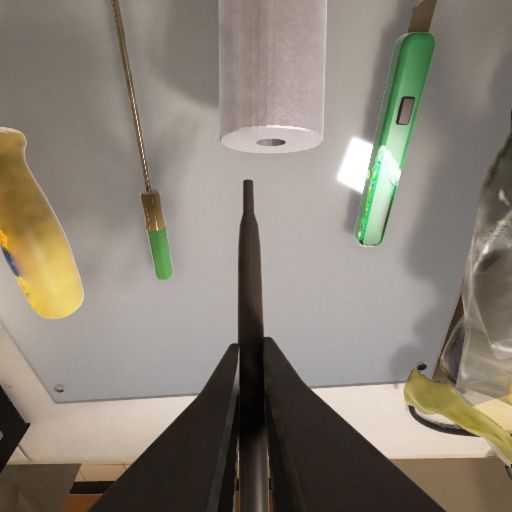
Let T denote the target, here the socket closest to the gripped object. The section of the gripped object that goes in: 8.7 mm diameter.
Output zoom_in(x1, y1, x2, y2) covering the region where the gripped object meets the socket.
zoom_in(160, 120, 340, 300)
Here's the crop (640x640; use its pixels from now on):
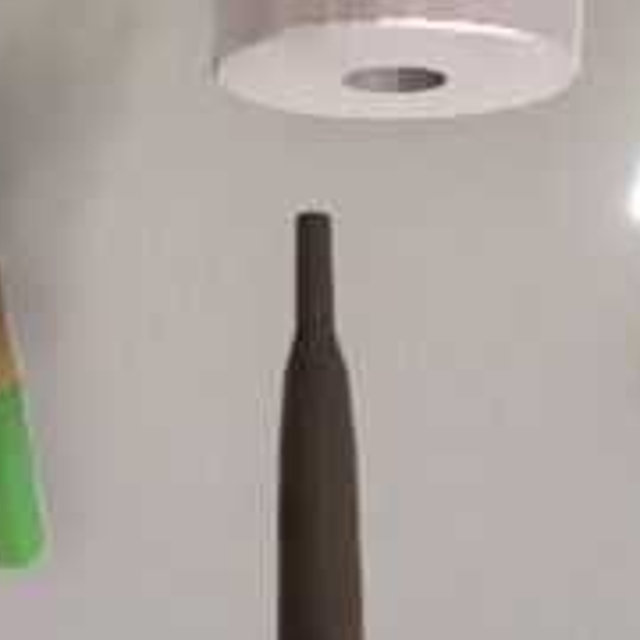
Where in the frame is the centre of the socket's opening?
[394, 80]
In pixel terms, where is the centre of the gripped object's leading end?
[313, 219]
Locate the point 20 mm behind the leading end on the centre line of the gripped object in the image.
[316, 395]
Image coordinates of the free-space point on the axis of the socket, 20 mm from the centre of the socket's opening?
[392, 281]
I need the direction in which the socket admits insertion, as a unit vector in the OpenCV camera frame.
[0.01, -0.99, -0.11]
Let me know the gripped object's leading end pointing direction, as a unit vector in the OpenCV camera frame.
[-0.02, -0.98, 0.21]
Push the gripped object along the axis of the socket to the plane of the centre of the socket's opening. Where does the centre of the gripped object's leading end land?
[313, 98]
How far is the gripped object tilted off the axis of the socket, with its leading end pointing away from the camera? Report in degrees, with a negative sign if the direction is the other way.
19
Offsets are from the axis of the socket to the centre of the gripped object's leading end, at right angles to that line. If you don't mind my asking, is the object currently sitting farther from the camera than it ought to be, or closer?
farther
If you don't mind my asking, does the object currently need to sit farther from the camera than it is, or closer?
closer
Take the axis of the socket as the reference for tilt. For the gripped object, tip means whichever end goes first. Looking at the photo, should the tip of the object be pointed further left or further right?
It should be pointed further right.
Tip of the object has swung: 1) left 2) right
1
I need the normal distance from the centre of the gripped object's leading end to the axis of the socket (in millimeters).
11.4
